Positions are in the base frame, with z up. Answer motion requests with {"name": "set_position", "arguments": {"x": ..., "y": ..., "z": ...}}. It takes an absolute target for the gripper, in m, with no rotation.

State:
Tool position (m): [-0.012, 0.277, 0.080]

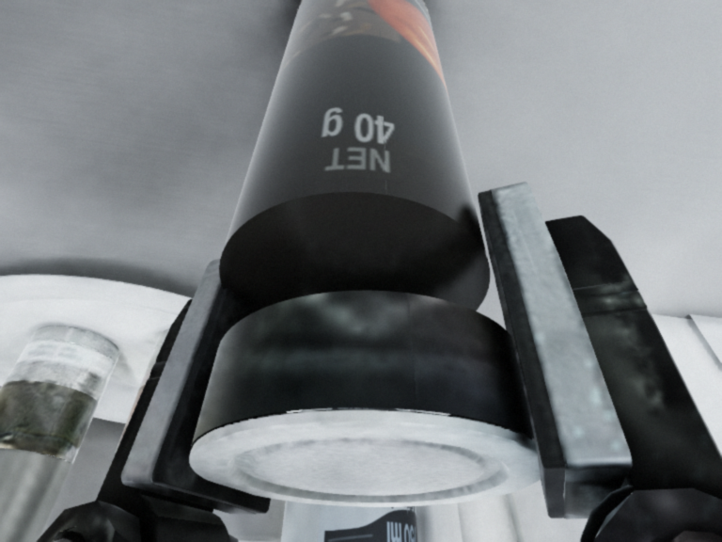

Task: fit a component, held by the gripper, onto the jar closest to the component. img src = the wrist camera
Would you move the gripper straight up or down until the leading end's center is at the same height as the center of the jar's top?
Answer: {"name": "set_position", "arguments": {"x": -0.012, "y": 0.277, "z": 0.068}}
